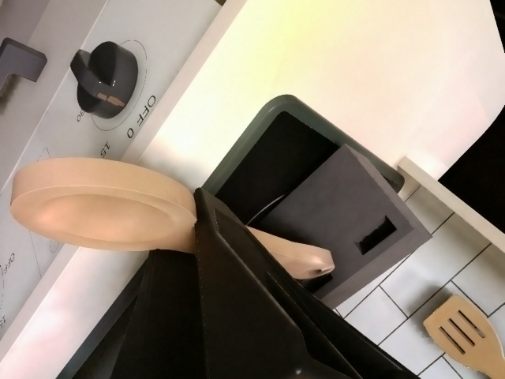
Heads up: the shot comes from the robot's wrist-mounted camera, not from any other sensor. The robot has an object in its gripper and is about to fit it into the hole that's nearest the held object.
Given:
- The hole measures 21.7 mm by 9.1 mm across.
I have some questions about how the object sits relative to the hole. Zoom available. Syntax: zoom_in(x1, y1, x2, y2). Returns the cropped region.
zoom_in(240, 190, 380, 330)
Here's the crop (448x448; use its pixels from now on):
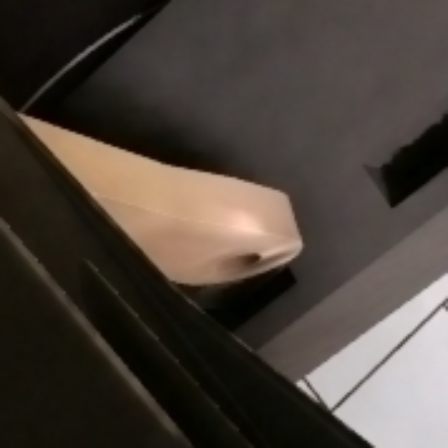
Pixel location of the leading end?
(261, 246)
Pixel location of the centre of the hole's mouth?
(236, 295)
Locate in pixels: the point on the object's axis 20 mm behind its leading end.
(199, 229)
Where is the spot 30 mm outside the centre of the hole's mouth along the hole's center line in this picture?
(137, 290)
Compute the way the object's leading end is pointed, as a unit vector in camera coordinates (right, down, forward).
[0.60, 0.28, 0.75]
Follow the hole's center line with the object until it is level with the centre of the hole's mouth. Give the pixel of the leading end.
(285, 249)
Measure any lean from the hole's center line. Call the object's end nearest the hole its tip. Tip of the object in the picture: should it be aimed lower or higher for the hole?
higher
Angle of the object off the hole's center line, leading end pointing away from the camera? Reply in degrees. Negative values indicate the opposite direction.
1
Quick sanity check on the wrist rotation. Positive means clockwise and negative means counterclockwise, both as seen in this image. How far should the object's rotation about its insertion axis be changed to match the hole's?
-15°
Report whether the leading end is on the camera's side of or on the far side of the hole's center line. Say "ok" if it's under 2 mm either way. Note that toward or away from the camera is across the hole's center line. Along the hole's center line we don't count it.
camera's side
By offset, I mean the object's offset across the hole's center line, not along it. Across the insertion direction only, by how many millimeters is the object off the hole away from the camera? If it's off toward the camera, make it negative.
-9 mm
